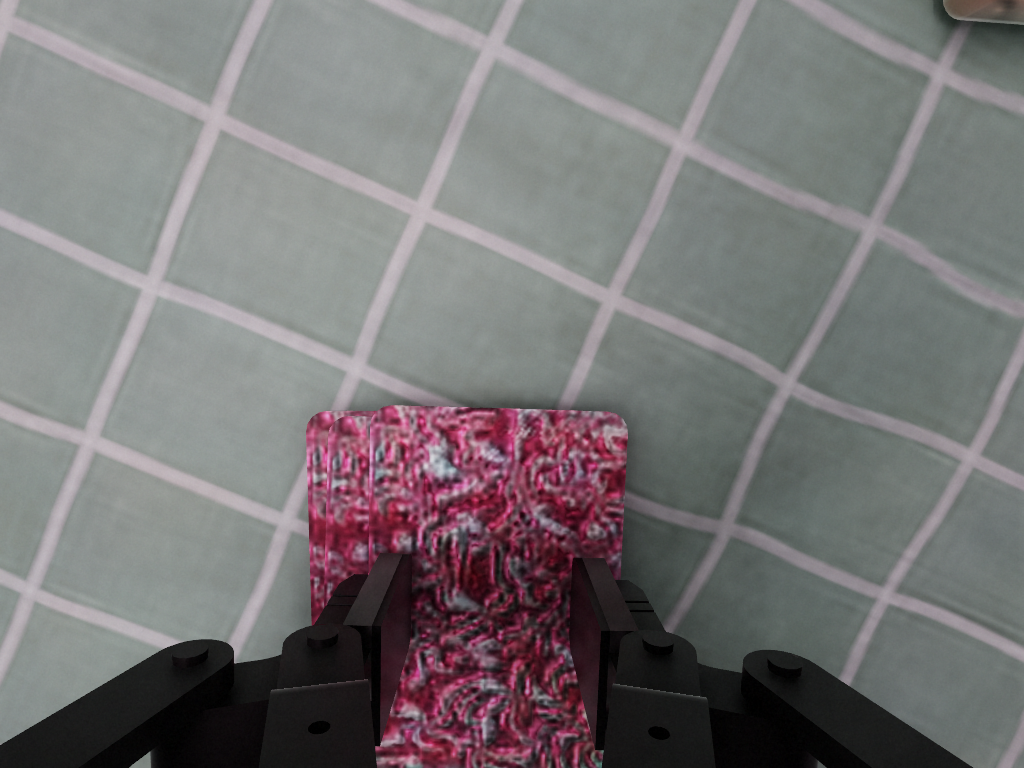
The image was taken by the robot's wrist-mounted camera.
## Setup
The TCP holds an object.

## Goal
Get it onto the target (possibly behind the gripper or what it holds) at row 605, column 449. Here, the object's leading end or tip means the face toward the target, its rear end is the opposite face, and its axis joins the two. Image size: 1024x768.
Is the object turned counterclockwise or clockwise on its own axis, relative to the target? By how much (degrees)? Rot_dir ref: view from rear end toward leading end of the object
counterclockwise, 2°

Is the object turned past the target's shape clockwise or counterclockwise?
counterclockwise

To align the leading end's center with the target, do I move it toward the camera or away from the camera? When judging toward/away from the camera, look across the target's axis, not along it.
away

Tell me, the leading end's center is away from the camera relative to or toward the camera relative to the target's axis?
toward

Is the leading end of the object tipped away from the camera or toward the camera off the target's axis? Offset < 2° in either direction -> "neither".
neither

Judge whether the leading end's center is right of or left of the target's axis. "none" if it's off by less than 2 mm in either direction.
none
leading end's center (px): (448, 595)
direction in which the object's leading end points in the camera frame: [-0.05, -0.11, 0.99]
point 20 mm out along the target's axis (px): (445, 650)
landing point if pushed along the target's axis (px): (448, 592)
